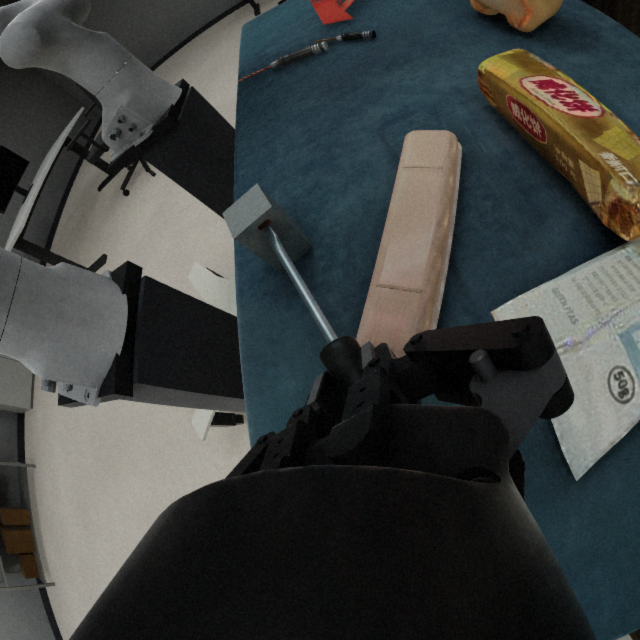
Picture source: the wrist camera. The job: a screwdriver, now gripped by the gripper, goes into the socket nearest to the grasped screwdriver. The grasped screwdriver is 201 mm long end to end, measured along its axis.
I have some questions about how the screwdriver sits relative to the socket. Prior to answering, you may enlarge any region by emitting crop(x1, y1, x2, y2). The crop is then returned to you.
crop(220, 180, 320, 280)
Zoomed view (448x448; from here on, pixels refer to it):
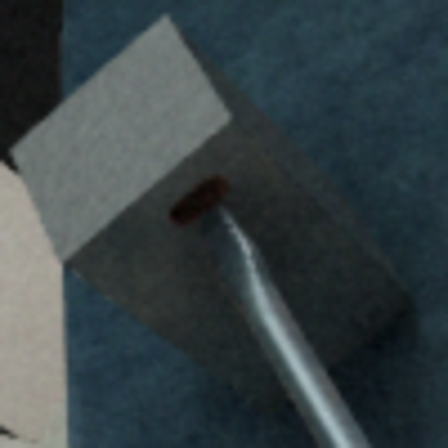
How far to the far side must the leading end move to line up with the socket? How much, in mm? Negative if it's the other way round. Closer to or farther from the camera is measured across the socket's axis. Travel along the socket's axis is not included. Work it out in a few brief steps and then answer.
Leading end at [211, 220], socket at [199, 200]
Gap along the axis ≈ 2.8 mm
Pushed straight in, it lands at [205, 210]
Its miss has a component of 11.4 px to the far side
Scale that way ≈ 4.54 px/mm
Offset = 11.4 / 4.54 = 2.5 mm
Answer: -2.5
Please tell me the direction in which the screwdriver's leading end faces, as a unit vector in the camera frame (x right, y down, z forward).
[-0.45, -0.76, 0.47]
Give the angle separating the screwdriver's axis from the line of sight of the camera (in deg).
43
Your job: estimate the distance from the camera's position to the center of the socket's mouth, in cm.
23.2 cm
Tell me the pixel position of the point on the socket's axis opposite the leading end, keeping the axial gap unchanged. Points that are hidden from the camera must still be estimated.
[205, 211]
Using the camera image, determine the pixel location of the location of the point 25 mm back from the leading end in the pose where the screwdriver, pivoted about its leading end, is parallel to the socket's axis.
[269, 322]
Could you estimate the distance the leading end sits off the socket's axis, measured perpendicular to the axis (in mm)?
2.5
